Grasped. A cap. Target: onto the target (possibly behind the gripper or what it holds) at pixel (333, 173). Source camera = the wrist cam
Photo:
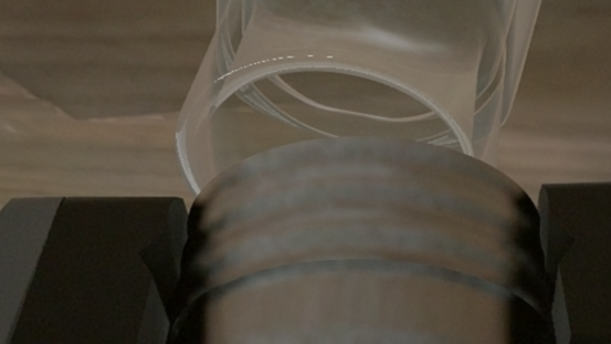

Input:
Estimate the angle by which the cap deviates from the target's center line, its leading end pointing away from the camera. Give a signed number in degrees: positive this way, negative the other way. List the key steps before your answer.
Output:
If it were straight, the cap would be seen about 51° from end-on
It's seen about 59° from end-on
Its back end leans 59 - 51 = 8° further from the camera, so its leading end points nearer to the camera
Answer: -8
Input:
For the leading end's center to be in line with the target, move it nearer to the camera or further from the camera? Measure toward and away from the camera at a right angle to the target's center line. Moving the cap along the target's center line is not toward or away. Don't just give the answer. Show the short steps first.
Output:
Leading end at [365, 243], target at [333, 173]
Gap along the axis ≈ 3.8 mm
Pushed straight on, it lands at [371, 212]
Its miss has a component of 29.5 px further from the camera
Scale that way ≈ 7.08 px/mm
Offset = 29.5 / 7.08 = 4.2 mm
Answer: Nearer
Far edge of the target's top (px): [314, 271]
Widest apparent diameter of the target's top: 325 px
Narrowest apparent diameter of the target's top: 224 px
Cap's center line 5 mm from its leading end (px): [364, 291]
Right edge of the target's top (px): [492, 208]
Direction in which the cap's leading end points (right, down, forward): [-0.01, -0.77, 0.63]
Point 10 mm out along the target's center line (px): [312, 258]
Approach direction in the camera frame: [0.12, -0.66, 0.74]
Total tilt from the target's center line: 11 degrees
